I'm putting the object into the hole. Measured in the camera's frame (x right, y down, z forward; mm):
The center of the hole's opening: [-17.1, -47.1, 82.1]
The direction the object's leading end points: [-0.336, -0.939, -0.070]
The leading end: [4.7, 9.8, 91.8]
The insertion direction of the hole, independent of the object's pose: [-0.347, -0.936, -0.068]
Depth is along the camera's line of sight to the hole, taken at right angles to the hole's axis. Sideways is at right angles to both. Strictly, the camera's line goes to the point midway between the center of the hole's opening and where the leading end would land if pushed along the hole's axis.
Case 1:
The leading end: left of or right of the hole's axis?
Right

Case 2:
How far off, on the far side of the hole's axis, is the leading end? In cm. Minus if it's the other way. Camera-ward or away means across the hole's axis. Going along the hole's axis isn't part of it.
0.6

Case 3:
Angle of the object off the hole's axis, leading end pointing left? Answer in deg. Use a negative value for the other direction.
-1

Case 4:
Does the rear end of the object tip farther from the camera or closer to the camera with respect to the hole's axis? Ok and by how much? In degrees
0°
